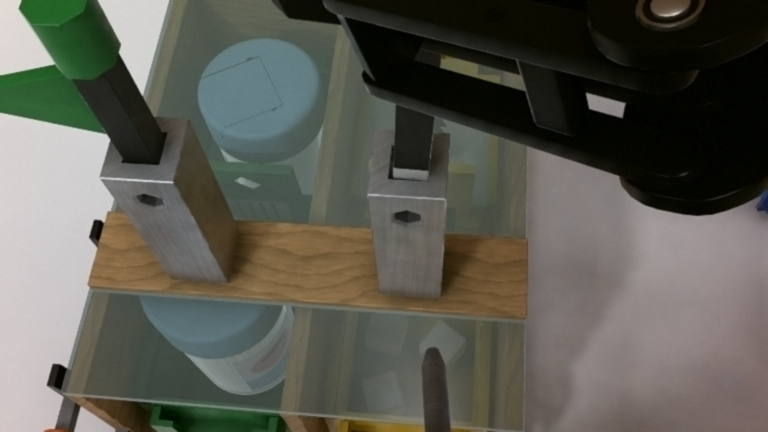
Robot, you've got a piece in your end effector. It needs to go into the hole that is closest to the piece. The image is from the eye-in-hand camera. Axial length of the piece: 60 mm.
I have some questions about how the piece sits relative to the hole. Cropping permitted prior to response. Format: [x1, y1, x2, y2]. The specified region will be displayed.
[220, 82, 570, 432]
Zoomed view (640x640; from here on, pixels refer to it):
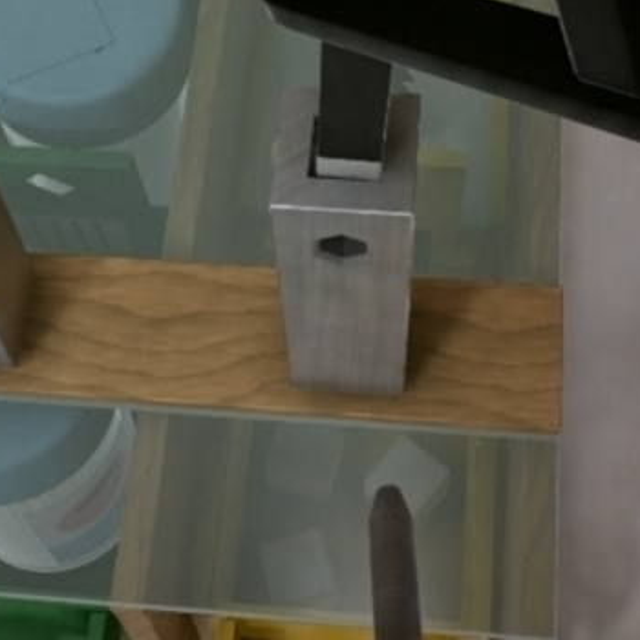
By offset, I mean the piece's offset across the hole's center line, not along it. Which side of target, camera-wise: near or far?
Far.
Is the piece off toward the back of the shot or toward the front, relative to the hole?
Toward the back
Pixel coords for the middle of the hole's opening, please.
(342, 249)
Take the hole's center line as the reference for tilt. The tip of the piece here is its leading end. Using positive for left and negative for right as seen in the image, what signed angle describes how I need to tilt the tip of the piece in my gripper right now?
-6°
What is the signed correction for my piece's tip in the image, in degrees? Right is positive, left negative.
6°
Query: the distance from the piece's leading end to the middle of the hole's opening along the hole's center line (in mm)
35 mm
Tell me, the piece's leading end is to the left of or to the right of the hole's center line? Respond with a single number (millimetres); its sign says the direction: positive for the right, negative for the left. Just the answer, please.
9
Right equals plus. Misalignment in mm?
9 mm
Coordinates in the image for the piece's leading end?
(388, 490)
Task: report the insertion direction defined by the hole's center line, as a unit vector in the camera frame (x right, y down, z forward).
[0.09, -0.89, 0.45]
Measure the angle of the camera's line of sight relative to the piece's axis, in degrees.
54°
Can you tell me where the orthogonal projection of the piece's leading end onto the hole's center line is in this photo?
(321, 480)
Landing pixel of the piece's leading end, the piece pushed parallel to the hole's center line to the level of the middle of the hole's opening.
(403, 260)
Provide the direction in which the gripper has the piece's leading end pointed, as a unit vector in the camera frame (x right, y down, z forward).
[-0.01, -0.70, 0.71]
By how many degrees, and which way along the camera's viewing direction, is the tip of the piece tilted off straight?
18° away from the camera
